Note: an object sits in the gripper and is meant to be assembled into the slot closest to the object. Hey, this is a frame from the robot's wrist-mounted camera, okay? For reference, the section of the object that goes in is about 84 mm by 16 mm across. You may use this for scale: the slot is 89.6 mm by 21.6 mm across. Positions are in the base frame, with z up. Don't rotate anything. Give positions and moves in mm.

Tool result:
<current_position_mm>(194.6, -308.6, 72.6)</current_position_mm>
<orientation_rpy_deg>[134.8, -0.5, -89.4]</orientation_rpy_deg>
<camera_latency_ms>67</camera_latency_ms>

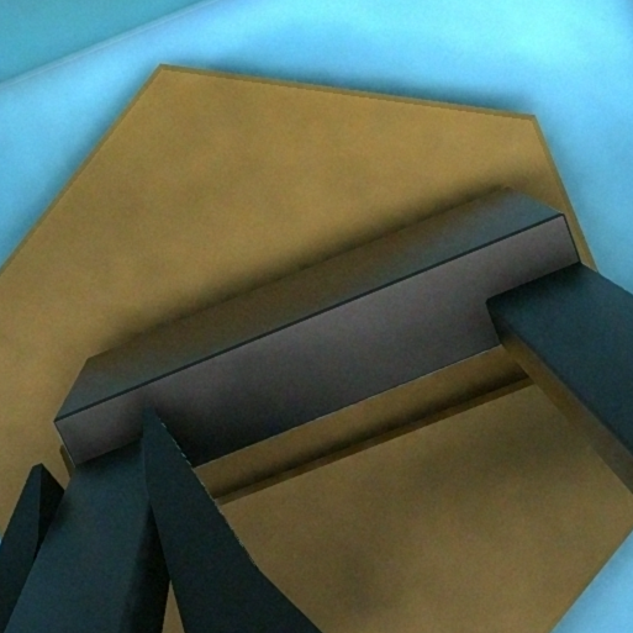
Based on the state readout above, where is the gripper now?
(194.6, -308.6, 72.6)
